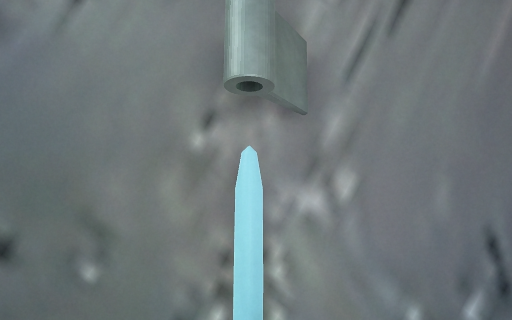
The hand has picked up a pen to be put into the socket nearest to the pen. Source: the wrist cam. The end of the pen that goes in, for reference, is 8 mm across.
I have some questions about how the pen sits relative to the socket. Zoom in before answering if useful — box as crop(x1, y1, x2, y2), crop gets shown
crop(170, 50, 370, 250)
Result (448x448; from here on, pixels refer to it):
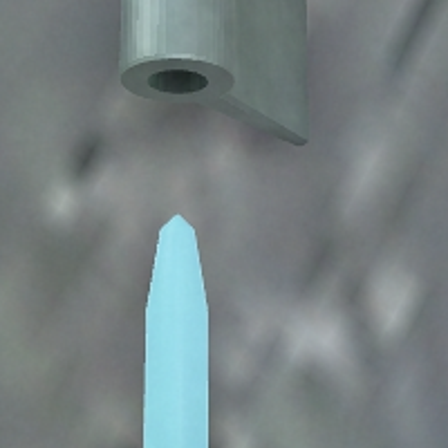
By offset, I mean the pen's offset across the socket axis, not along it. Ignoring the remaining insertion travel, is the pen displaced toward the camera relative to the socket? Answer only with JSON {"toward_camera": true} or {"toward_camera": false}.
{"toward_camera": true}
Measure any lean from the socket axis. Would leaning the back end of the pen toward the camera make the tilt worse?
No
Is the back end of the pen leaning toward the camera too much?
No
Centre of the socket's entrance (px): (177, 82)
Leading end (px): (177, 213)
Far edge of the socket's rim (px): (177, 93)
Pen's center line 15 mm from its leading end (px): (176, 326)
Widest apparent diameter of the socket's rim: 61 px
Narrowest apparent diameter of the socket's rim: 23 px
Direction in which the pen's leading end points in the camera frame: [0.01, -1.00, 0.07]
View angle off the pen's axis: 83 deg
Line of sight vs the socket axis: 68 deg
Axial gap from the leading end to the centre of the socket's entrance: 19.8 mm
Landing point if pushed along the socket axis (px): (179, 72)
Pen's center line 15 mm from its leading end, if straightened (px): (176, 326)
